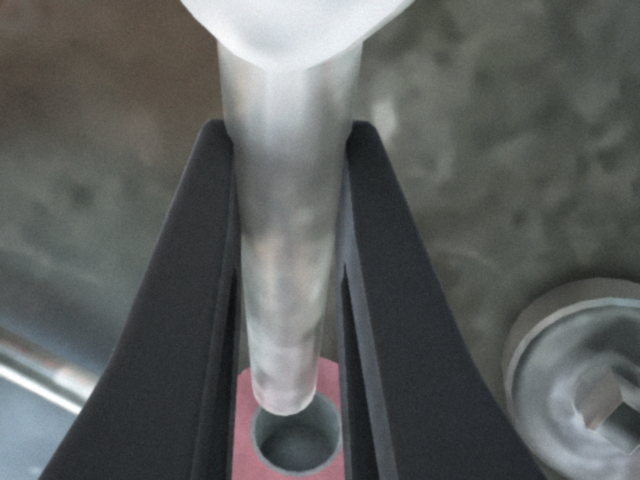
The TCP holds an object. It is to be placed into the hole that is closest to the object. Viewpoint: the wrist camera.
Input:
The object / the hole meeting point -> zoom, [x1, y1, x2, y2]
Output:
[160, 210, 430, 480]
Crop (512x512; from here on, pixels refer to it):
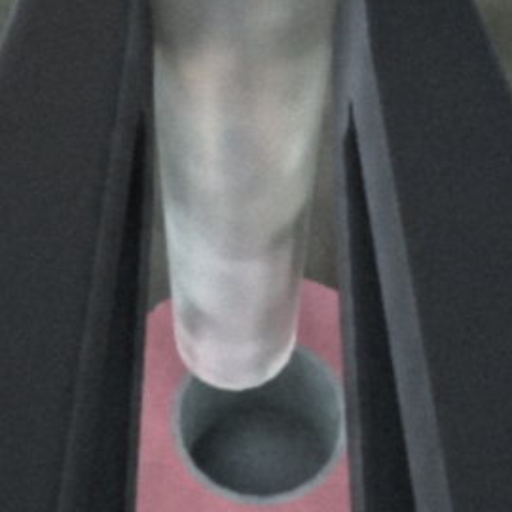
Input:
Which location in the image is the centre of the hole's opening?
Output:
(260, 417)
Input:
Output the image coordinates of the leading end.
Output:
(235, 336)
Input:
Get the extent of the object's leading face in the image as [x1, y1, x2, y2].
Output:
[175, 280, 294, 394]
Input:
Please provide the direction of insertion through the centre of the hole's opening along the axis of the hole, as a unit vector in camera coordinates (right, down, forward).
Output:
[-0.05, 0.61, 0.79]
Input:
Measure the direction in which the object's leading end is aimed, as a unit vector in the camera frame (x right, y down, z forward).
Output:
[-0.05, 0.52, 0.86]
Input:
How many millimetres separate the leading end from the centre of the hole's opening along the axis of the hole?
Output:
14.4 mm
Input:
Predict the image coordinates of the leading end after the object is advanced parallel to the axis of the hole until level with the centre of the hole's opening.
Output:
(234, 394)
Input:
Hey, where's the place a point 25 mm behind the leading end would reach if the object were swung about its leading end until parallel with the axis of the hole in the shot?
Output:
(238, 210)
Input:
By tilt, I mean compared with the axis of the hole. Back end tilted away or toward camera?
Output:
toward
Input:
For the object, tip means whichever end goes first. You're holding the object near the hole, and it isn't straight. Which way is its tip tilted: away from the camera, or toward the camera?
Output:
away
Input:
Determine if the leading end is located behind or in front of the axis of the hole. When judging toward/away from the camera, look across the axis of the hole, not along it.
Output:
Behind
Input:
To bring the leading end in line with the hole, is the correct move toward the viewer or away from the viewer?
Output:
Toward
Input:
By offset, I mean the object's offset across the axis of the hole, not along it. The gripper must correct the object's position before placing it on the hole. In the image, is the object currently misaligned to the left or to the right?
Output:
To the left
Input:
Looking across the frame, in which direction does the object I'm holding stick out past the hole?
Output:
To the left.
